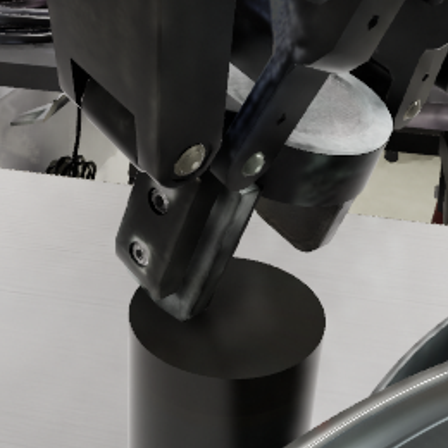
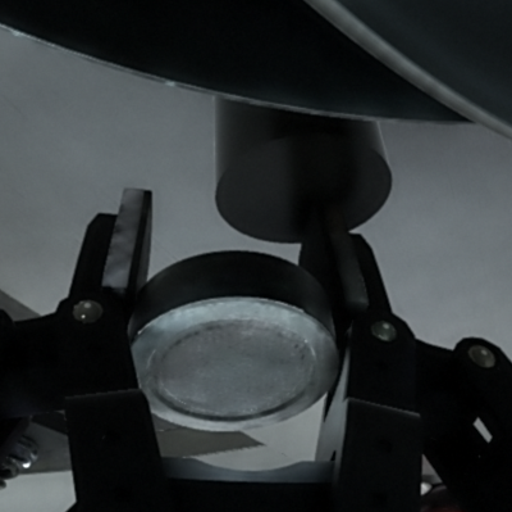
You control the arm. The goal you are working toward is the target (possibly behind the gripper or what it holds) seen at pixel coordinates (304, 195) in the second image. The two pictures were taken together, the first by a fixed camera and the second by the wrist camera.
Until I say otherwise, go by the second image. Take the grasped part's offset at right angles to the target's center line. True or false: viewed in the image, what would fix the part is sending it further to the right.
True
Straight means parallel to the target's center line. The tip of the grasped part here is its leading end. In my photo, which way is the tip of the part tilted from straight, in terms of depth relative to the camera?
Away from the camera
